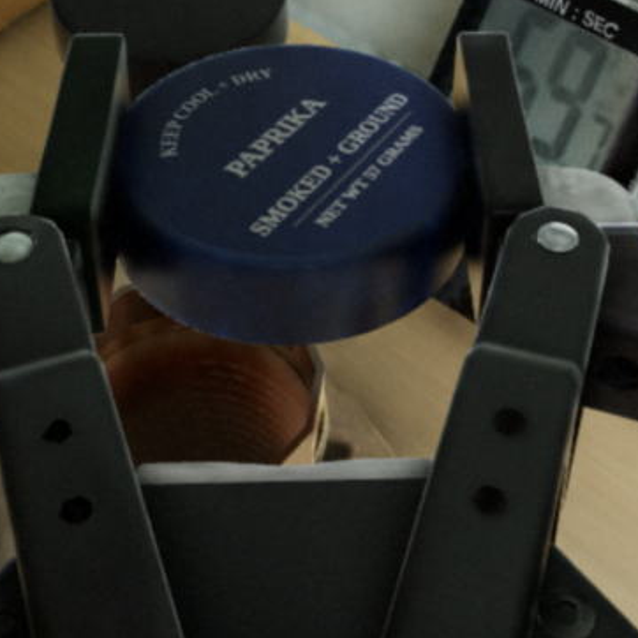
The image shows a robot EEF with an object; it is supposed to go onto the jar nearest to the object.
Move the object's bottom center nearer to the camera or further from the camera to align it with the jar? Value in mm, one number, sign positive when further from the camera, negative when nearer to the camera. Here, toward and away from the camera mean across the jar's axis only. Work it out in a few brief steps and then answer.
Bottom at (291, 216), jar at (189, 378)
Gap along the axis ≈ 42.8 mm
Pushed straight on, it lands at (286, 388)
Its miss has a component of 13.8 px nearer to the camera
Scale that way ≈ 5.39 px/mm
Offset = 13.8 / 5.39 = 2.6 mm
Answer: 2.6
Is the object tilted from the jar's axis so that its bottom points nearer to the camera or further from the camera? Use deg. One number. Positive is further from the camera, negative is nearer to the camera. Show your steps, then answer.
Bottom at (291, 216)
10 mm back along its center line: (290, 161)
If it were straight, that would be at (292, 169)
The difference has a component of 9.4 px further from the camera
At about 5.49 px/mm, that's 9.4 / 5.49 = 1.7 mm
Its back end leans asin(1.7 / 10) = 10° that way, so its bottom points nearer to the camera
Answer: -10
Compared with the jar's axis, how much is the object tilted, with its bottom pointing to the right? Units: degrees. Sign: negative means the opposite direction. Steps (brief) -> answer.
Bottom at (291, 216)
10 mm back along its center line: (290, 161)
If it were straight, that would be at (292, 169)
The difference has a component of 1.3 px to the left
At about 7.27 px/mm, that's 1.3 / 7.27 = 0.2 mm
Its back end leans asin(0.2 / 10) = 1° that way, so its bottom points to the right
Answer: 1
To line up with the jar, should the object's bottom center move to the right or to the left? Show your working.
Bottom at (291, 216), jar at (189, 378)
Gap along the axis ≈ 42.8 mm
Pushed straight on, it lands at (286, 388)
Its miss has a component of 96.6 px to the right
Scale that way ≈ 6.22 px/mm
Offset = 96.6 / 6.22 = 15.5 mm
Answer: left
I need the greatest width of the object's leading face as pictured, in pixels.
354
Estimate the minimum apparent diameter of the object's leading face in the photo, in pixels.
235
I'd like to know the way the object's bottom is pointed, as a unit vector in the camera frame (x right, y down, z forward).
[-0.02, 0.86, 0.51]
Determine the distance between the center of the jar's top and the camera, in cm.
24.1 cm
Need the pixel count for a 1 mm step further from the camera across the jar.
5.4
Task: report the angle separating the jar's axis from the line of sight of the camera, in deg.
34
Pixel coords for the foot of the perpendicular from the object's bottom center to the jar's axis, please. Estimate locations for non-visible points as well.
(181, 205)
